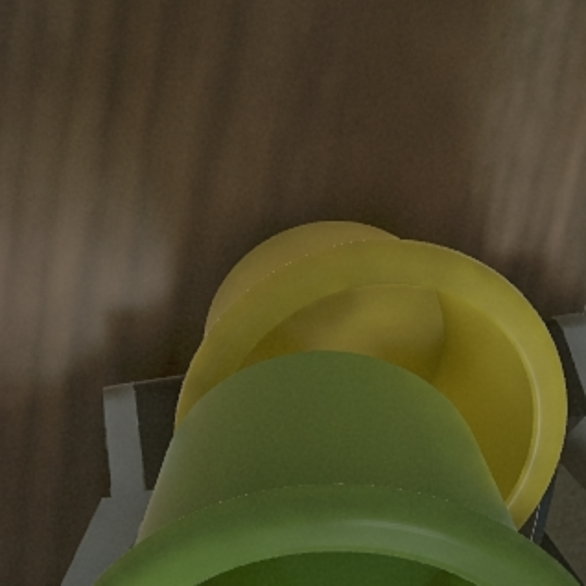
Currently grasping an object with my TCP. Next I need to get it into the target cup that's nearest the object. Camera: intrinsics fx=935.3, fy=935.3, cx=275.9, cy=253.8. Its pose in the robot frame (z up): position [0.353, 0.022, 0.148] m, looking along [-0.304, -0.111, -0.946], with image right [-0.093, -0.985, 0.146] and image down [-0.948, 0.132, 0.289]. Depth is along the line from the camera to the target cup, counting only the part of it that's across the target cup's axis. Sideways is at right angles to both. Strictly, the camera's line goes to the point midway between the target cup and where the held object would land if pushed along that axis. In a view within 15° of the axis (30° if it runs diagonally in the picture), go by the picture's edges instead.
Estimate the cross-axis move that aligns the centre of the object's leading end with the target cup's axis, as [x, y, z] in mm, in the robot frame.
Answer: [-0.6, -10.0, 0.0]

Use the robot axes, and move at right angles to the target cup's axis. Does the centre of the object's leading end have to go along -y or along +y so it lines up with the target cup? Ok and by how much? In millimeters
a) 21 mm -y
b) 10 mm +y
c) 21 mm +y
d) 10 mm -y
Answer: d

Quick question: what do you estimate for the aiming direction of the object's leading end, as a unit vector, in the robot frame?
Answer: [0.05, -0.17, -0.98]

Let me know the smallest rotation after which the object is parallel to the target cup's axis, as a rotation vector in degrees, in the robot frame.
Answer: [10, 3, 0]

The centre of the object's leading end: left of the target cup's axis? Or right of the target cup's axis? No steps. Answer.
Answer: Left

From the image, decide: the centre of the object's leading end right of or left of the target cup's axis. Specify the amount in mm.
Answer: Left, 9 mm

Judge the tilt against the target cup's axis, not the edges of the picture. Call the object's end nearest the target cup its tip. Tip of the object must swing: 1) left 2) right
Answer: 1

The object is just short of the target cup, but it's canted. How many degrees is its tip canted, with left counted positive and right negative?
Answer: -10.2°

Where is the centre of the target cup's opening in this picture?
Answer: [378, 439]

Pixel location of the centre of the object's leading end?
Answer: [322, 493]

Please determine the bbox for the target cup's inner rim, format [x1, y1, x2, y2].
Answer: [214, 284, 534, 579]

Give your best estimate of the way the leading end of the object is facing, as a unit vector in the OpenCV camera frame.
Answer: [0.02, -0.36, 0.93]

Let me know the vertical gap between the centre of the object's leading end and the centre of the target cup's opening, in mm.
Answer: 12 mm

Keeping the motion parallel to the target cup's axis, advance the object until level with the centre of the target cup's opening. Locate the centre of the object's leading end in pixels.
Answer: [305, 446]

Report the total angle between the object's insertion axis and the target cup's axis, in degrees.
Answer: 10.2 degrees
